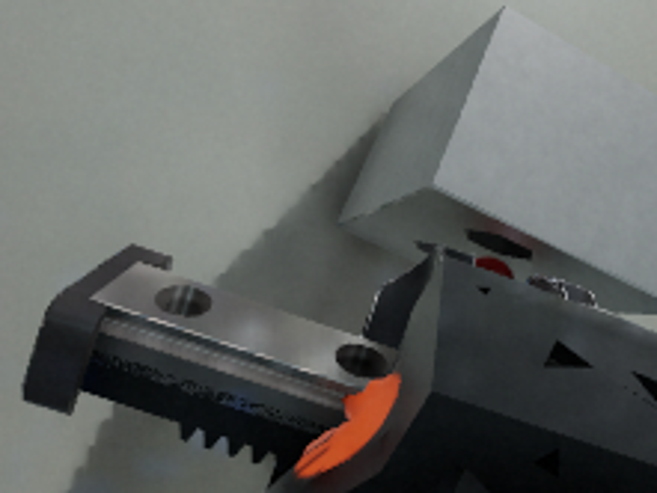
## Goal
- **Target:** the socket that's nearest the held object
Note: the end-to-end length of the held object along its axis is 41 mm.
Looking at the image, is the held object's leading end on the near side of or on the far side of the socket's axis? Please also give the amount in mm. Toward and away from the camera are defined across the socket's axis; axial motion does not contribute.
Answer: Can't tell exactly from this view: somewhere between 5.0 mm to the near side and 8.0 mm to the far side. A closer look or another angle would help.
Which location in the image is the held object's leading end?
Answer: (494, 258)
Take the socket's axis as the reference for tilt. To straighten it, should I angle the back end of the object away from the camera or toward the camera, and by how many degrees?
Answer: Away from the camera, 5 degrees
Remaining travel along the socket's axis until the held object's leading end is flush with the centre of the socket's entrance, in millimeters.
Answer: 2.7 mm
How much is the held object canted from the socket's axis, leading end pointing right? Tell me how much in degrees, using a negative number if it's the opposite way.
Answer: -3
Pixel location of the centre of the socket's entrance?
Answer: (498, 244)
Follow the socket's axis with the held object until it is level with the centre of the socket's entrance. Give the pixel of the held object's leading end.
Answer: (498, 248)
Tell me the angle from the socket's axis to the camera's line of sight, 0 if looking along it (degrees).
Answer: 77°
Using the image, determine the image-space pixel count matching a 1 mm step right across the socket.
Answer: 4.2
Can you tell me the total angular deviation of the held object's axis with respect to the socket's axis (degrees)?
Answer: 6°
